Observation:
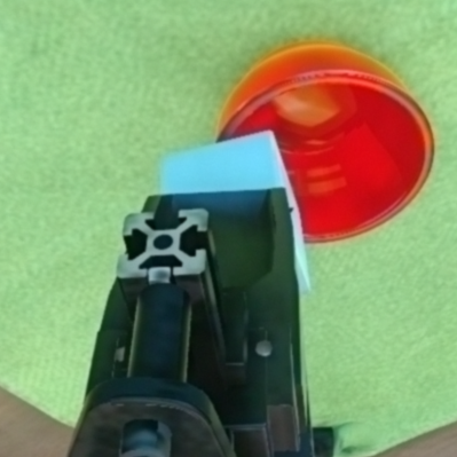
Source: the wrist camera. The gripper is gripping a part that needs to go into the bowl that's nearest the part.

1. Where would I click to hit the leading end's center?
[231, 183]
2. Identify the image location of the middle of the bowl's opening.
[323, 166]
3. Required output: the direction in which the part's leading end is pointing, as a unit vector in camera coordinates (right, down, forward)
[-0.05, -0.66, 0.75]
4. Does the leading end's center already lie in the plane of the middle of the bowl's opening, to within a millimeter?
No
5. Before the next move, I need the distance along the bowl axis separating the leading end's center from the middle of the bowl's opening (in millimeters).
3
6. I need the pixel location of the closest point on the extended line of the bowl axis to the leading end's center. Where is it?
[325, 176]
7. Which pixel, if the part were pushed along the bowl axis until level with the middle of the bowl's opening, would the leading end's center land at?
[231, 173]
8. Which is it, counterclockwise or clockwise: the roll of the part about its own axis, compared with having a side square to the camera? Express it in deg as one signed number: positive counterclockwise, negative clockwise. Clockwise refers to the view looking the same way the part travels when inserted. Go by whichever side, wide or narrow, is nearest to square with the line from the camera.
13
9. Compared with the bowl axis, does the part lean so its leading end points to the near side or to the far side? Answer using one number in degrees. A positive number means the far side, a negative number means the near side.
-1
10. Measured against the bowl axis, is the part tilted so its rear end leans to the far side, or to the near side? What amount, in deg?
1° to the far side
